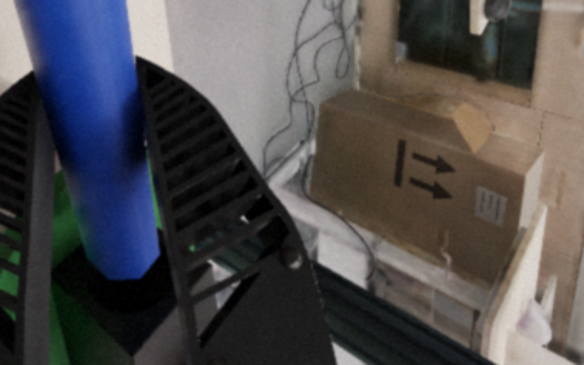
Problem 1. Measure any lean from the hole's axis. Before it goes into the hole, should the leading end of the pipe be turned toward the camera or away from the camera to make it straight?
toward

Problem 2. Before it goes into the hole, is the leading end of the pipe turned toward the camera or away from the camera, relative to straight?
away

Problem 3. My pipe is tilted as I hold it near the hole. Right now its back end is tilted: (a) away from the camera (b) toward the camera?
b

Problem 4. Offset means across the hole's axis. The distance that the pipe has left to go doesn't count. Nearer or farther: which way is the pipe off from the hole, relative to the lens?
Nearer
